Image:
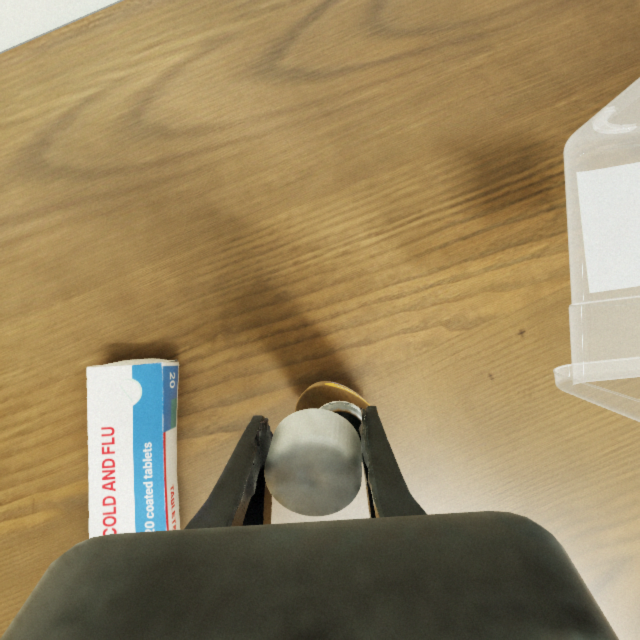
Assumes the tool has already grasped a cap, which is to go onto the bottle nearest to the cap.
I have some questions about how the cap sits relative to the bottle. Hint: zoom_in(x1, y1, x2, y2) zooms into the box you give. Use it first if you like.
zoom_in(170, 340, 370, 540)
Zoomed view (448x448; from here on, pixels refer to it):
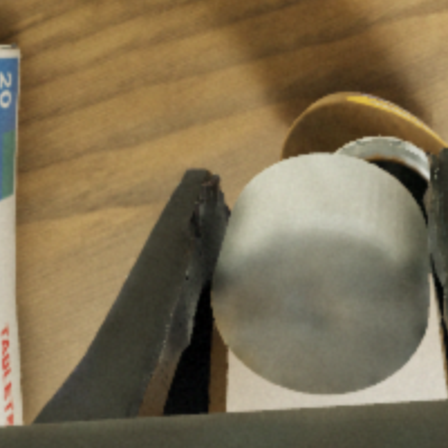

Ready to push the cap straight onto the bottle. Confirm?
Not yet. Swing the cap's rear end 2.3° right and 23.9° up in the image, pivoting on its leading end. Move the cap 8.8 mm right and 4.8 mm down in the image. Then push it straight on.

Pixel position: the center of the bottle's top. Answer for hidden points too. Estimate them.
[381, 224]

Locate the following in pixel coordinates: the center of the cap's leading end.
[327, 241]

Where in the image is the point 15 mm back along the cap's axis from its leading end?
[319, 309]

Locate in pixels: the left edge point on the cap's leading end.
[228, 238]

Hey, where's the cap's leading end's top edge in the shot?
[324, 152]

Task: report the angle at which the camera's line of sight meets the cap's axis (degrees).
36.3°

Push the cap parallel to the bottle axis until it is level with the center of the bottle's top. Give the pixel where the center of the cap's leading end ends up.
[335, 198]

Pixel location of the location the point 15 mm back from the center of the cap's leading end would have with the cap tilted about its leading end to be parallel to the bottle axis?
[323, 265]

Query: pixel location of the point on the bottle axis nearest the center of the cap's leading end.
[386, 274]

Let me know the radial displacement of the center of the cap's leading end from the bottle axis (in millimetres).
10.1 mm
